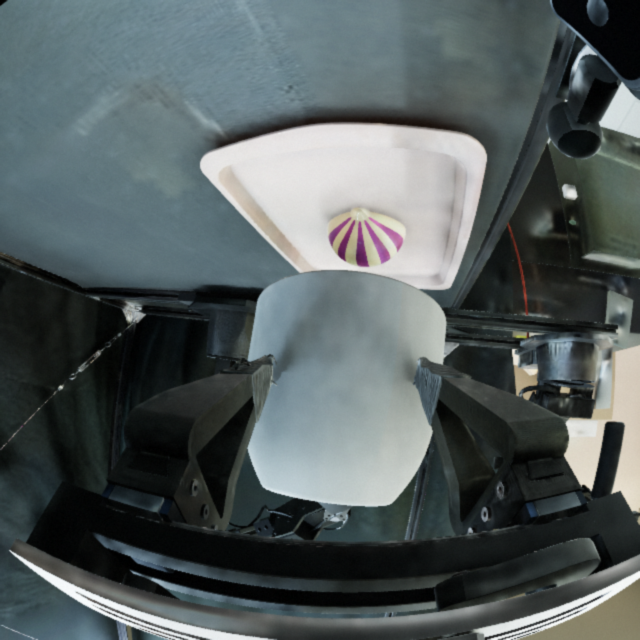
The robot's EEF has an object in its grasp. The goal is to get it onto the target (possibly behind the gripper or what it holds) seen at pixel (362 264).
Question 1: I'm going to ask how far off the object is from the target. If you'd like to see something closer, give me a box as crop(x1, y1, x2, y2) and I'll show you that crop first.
crop(200, 170, 480, 450)
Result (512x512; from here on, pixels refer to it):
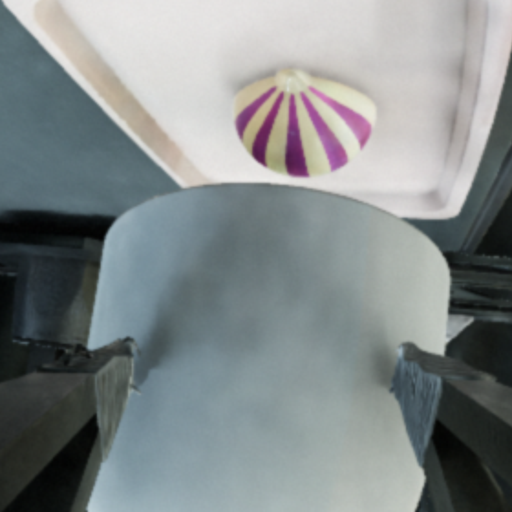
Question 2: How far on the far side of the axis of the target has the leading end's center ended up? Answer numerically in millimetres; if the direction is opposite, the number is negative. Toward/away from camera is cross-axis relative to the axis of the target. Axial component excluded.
0
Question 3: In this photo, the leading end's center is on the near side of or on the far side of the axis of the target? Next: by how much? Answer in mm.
0 mm
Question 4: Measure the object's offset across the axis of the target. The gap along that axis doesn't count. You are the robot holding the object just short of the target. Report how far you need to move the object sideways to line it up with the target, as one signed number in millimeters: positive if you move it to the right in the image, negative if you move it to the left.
+4 mm
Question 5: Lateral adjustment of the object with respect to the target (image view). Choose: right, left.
Right
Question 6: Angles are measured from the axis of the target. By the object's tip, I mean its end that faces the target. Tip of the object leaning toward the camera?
No
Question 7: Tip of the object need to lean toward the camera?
Yes
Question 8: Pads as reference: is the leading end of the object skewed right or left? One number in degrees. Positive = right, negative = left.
6
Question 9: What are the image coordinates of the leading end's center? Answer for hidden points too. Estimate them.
(275, 278)
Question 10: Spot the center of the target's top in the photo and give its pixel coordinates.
(297, 172)
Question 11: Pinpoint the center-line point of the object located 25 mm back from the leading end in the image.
(267, 342)
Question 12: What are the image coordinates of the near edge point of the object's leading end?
(284, 178)
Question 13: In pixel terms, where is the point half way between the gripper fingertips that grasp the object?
(266, 357)
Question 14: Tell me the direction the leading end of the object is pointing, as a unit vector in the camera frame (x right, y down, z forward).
[0.14, -0.89, 0.43]
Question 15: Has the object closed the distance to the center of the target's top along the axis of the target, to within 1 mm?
no
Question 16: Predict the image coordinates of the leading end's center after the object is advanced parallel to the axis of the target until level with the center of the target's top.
(287, 171)
